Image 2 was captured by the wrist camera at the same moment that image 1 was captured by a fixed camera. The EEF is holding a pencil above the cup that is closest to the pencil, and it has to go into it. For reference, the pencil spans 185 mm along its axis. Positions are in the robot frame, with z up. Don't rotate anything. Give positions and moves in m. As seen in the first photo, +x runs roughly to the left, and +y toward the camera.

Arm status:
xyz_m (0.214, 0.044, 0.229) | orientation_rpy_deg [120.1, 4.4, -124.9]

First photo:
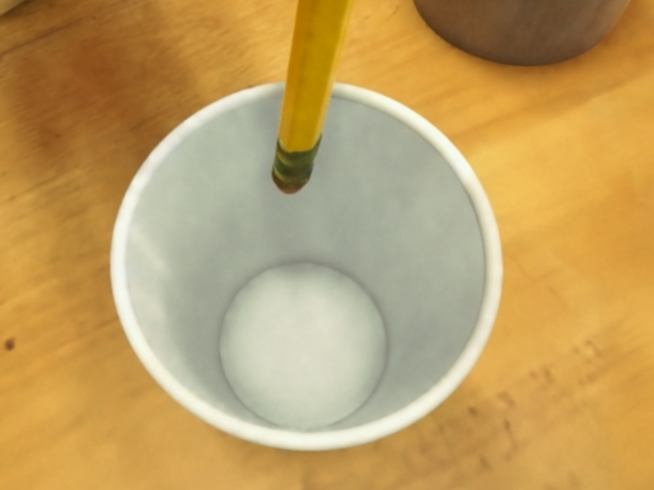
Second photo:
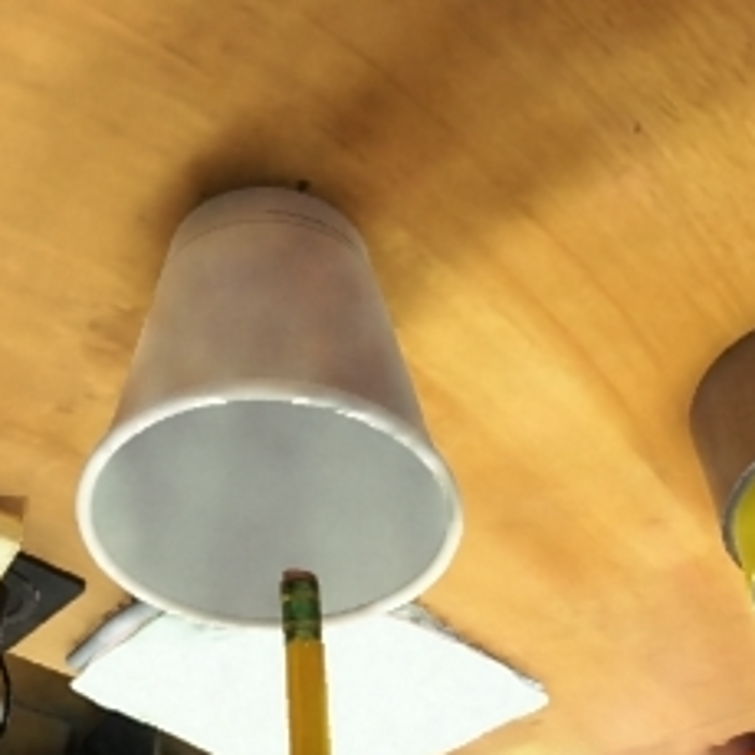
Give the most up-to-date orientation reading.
[120.1, 4.4, -124.9]
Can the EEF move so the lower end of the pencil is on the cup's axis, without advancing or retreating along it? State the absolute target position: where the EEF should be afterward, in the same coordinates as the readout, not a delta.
(0.214, 0.052, 0.229)
